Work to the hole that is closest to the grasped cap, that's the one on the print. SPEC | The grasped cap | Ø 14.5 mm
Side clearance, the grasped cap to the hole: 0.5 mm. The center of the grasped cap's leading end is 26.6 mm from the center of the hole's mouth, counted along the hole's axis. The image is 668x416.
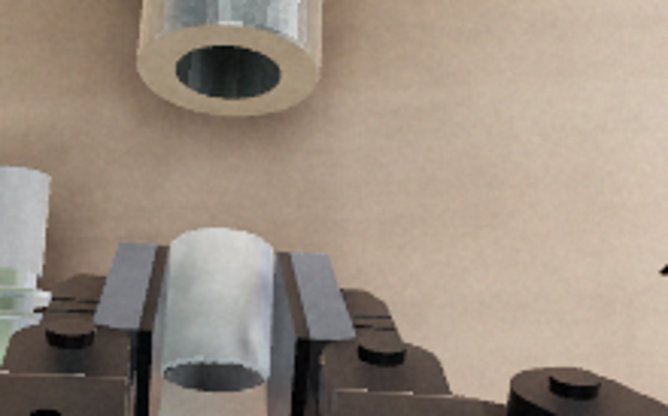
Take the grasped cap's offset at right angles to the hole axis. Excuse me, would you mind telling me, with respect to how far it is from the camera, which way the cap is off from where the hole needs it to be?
Too far from the camera
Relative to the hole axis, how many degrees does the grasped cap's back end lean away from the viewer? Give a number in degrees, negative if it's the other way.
-1
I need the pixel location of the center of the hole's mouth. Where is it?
[228, 73]
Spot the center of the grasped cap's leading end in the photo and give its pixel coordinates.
[221, 247]
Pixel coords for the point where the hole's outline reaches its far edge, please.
[226, 99]
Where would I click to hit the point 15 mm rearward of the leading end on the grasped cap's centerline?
[215, 351]
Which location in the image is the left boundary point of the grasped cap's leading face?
[168, 244]
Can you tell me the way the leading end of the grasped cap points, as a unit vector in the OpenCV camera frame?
[0.05, -0.89, 0.45]
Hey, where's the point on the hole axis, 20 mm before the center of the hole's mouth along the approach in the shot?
[219, 198]
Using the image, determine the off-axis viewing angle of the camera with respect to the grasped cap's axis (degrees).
67 deg
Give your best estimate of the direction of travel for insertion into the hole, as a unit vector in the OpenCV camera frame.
[0.06, -0.90, 0.43]
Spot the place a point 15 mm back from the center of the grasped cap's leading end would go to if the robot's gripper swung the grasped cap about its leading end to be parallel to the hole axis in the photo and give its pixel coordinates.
[214, 352]
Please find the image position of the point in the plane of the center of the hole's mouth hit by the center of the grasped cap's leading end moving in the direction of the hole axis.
[233, 80]
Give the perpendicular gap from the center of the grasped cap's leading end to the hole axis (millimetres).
2.1 mm
